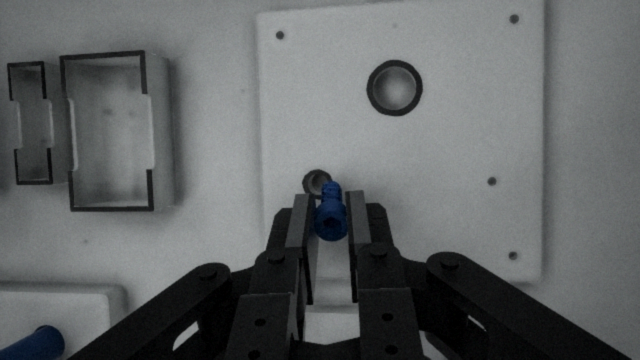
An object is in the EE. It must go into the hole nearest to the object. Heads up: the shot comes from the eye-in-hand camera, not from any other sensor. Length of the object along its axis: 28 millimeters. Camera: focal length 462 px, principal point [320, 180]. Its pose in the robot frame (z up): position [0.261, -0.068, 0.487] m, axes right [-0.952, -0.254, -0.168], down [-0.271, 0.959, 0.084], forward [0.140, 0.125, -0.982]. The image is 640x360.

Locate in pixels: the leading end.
[331, 189]
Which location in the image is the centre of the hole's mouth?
[317, 184]
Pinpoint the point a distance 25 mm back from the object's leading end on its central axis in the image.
[331, 221]
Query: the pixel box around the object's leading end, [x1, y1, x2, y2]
[321, 180, 341, 199]
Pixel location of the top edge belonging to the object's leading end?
[331, 180]
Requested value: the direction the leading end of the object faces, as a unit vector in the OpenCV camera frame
[0.03, -0.43, 0.90]
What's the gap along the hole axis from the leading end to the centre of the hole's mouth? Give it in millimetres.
Hard to tell when looking along the axis: probably 0 to 19 mm. A side view would settle it.
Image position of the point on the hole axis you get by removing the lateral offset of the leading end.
[316, 185]
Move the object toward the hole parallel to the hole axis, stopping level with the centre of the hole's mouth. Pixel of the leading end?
[332, 189]
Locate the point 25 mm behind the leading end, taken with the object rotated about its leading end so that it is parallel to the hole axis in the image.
[321, 197]
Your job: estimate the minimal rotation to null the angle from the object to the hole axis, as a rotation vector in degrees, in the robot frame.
[18, 13, 0]
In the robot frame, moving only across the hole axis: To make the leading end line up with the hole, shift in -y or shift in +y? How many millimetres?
-y, 0.1 mm
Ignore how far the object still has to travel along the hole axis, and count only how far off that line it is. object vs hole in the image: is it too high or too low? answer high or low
low
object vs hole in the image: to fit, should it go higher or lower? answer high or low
high
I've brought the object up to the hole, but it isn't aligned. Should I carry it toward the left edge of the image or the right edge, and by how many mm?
The left edge, 6.2 mm
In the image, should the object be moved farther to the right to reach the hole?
No
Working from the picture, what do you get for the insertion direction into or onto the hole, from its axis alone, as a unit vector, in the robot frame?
[0.00, 0.00, -1.00]
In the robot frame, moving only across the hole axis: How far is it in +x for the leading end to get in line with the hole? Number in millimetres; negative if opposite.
6.4
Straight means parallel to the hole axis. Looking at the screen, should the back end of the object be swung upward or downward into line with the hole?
upward
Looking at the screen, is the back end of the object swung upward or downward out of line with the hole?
downward
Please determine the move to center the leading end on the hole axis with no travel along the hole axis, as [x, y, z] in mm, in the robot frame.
[6.4, -0.1, 0.0]
